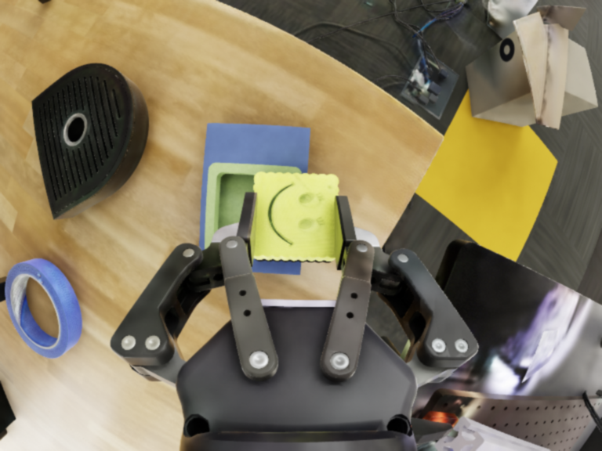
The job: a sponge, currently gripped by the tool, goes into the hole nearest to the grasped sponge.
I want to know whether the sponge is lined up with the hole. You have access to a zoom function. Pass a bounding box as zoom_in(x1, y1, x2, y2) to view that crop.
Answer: zoom_in(120, 90, 420, 390)
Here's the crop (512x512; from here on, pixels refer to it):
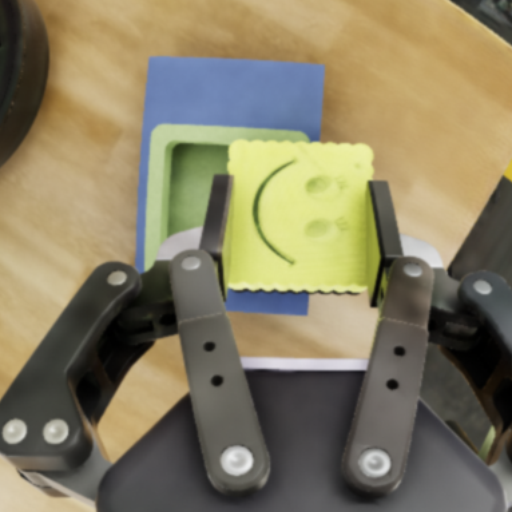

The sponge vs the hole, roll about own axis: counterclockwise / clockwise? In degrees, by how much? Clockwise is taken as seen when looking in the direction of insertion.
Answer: counterclockwise, 2 deg

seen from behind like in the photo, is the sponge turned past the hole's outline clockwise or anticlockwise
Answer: anticlockwise

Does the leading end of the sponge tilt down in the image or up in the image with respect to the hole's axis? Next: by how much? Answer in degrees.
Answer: down, 20 deg

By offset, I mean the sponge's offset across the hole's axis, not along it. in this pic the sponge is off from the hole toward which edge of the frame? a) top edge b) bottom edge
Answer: b

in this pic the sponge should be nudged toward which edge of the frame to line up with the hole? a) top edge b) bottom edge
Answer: a

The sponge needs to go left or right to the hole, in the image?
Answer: Left

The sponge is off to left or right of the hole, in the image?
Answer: Right
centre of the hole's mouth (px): (224, 207)
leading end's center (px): (297, 226)
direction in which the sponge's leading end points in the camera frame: [-0.05, 0.25, 0.97]
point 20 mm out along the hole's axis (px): (218, 210)
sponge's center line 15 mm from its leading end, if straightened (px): (299, 230)
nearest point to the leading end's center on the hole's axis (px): (221, 209)
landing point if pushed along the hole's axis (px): (296, 224)
